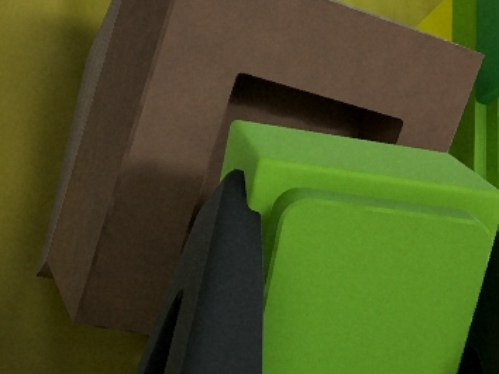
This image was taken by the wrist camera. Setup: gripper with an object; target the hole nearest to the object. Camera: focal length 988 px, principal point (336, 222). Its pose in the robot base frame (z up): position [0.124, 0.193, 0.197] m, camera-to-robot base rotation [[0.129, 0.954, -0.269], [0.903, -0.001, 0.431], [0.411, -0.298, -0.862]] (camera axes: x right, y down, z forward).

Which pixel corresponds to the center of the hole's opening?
(294, 186)
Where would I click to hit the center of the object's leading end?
(321, 246)
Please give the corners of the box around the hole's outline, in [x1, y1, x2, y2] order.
[178, 71, 404, 287]
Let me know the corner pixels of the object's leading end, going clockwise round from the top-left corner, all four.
(231, 118), (452, 153), (400, 357), (189, 339)
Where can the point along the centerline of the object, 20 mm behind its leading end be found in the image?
(361, 303)
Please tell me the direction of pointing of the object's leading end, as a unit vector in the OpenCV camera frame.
[-0.26, -0.33, 0.91]
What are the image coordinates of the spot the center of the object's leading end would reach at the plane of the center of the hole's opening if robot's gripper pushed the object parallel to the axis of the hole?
(247, 176)
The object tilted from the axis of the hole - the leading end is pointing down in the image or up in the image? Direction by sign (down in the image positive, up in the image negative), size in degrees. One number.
2
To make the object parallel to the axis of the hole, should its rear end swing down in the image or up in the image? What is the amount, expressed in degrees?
down, 2°
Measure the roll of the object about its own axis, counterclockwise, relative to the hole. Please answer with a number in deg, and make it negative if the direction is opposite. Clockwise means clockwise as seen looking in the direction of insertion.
8
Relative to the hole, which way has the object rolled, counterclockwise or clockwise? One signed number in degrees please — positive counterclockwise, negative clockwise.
8
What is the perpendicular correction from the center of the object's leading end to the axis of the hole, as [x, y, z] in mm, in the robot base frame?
[1.3, 8.8, -1.0]
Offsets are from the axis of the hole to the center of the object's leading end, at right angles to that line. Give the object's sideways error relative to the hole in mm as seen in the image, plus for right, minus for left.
-8 mm
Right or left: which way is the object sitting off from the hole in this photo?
left
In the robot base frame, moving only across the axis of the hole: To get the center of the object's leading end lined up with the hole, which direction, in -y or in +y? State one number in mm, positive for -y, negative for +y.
-9
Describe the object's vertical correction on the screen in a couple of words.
Move it down
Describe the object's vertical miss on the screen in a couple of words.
Too far up
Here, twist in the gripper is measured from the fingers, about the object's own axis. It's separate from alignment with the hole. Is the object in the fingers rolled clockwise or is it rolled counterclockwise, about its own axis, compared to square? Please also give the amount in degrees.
counterclockwise, 6°
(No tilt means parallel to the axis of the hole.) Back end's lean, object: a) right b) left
b
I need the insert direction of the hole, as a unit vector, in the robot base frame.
[-0.61, 0.00, -0.79]
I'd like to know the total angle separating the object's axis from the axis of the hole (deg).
9°
